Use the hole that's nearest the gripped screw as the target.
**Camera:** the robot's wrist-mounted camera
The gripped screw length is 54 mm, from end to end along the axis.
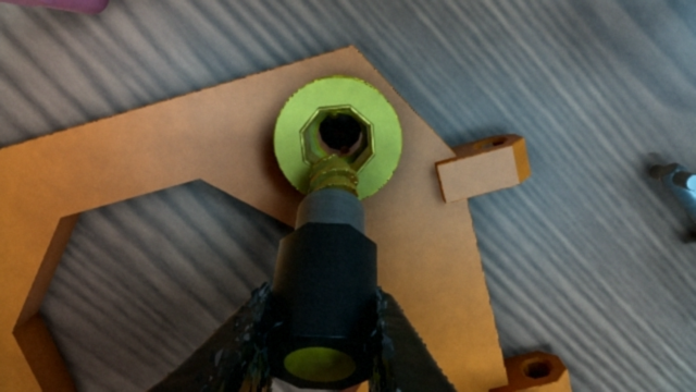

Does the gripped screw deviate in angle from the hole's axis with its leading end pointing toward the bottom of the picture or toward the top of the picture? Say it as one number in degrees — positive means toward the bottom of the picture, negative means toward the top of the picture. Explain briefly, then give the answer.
Leading end at (335, 169)
50 mm back along its center line: (321, 347)
If it were straight, that would be at (326, 237)
The difference has a component of 126.8 px toward the bottom of the picture
At about 5.25 px/mm, that's 126.8 / 5.25 = 24.2 mm
Its rear end leans asin(24.2 / 50) = 29° that way, so its leading end points toward the top of the picture
=> -29
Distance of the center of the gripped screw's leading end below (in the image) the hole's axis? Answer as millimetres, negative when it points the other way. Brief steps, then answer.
Leading end at (335, 169), hole at (337, 143)
Gap along the axis ≈ 4.6 mm
Pushed straight in, it lands at (335, 165)
Its miss has a component of 22.8 px toward the bottom of the picture
Scale that way ≈ 3.72 px/mm
Offset = 22.8 / 3.72 = 6.1 mm
=> 6.1
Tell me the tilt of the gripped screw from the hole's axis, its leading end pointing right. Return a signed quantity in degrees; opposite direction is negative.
2
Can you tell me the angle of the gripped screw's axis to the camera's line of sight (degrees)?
41
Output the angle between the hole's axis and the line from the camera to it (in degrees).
10
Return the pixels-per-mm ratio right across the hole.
3.8
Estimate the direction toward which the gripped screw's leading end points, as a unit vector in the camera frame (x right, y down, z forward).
[0.03, -0.70, 0.71]
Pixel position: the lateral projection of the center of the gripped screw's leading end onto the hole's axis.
(337, 146)
